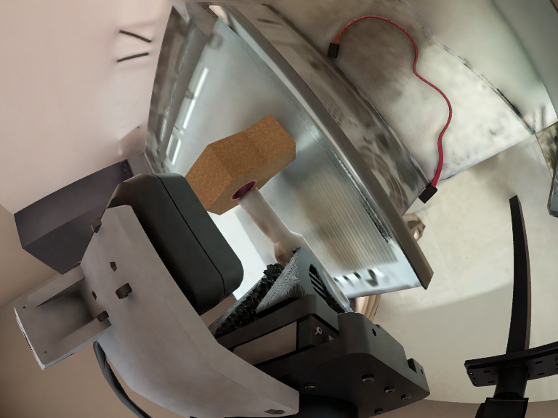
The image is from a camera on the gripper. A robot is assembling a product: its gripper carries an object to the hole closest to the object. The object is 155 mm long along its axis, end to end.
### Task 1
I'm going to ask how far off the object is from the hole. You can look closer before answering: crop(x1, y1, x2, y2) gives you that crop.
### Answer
crop(180, 140, 290, 250)
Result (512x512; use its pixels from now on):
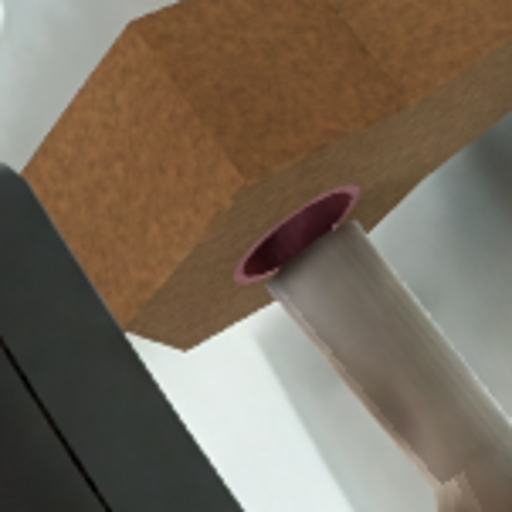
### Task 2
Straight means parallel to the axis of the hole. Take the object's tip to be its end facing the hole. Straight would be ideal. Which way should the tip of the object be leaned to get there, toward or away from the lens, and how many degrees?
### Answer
Away from the lens, 5°
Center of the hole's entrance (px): [297, 235]
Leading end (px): [309, 251]
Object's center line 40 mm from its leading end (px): [468, 467]
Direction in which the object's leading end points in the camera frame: [-0.60, -0.80, 0.04]
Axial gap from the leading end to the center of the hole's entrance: 2 mm
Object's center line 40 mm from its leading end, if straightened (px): [469, 467]
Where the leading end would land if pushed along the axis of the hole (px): [300, 238]
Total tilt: 5°
